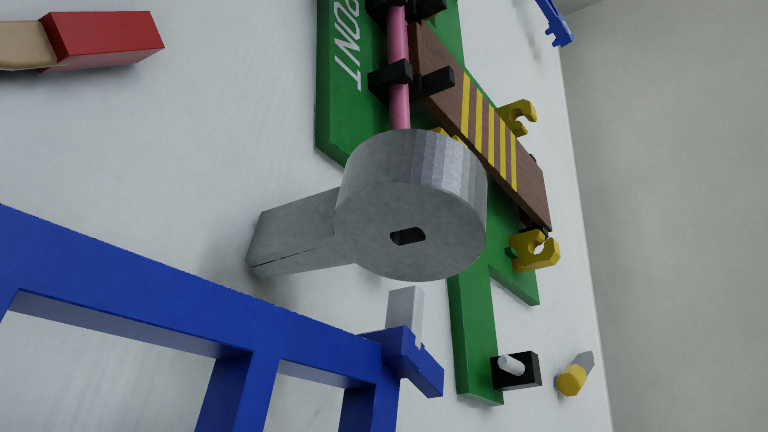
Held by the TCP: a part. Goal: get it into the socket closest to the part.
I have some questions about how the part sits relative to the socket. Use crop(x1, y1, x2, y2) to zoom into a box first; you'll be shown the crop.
crop(310, 182, 560, 432)
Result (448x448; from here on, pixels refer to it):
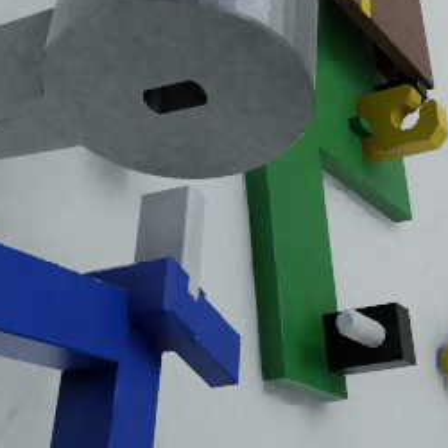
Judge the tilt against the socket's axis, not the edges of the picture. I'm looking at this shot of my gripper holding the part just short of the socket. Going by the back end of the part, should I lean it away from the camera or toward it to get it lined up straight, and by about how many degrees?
Toward the camera, 2°
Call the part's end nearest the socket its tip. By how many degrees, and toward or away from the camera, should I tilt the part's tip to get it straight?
2 degrees, away from the camera.
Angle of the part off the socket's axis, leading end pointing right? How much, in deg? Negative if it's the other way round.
-1
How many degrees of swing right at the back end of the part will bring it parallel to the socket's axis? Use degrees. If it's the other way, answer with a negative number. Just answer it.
-1
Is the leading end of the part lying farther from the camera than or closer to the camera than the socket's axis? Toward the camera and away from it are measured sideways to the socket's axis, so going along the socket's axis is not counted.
farther
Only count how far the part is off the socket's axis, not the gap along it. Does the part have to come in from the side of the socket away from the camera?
Yes
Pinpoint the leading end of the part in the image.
(173, 198)
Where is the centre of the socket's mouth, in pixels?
(175, 97)
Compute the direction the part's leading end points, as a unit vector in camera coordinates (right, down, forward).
[0.11, -0.76, 0.64]
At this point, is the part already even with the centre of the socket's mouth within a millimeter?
no
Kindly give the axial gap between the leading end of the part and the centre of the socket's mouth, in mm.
20 mm
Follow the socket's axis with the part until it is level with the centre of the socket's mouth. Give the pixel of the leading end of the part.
(185, 104)
